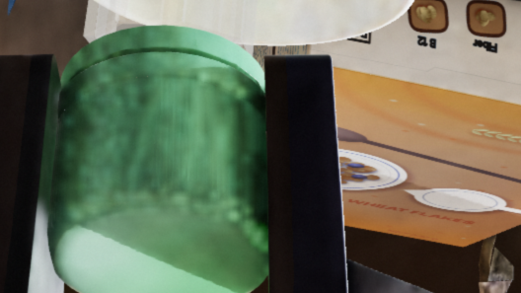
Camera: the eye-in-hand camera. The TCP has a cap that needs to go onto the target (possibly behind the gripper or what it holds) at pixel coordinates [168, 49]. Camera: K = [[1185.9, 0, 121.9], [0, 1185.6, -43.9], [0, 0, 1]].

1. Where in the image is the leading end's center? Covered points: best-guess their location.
(163, 91)

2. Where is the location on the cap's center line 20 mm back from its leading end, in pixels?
(160, 240)

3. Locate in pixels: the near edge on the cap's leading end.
(168, 23)

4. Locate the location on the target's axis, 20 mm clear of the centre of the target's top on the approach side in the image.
(149, 214)

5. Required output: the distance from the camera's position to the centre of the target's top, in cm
14.3 cm

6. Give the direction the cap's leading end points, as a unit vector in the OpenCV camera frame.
[0.04, -0.72, 0.69]

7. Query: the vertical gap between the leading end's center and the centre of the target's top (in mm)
5.1 mm

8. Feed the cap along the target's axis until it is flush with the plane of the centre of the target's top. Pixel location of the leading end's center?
(168, 50)

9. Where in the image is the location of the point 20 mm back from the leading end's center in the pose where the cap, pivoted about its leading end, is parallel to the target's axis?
(144, 261)

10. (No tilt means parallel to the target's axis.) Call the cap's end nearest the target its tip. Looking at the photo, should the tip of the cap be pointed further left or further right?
It should be pointed further right.

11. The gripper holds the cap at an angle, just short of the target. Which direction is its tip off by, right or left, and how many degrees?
Left, 4 degrees

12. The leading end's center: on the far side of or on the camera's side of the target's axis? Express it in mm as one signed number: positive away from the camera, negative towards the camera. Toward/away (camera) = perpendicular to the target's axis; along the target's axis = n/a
0.5

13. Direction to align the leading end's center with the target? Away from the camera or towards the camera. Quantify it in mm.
towards, 0.5 mm

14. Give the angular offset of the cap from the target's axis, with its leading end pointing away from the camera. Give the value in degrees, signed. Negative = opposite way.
20

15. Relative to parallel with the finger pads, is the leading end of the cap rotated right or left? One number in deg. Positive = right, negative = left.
0
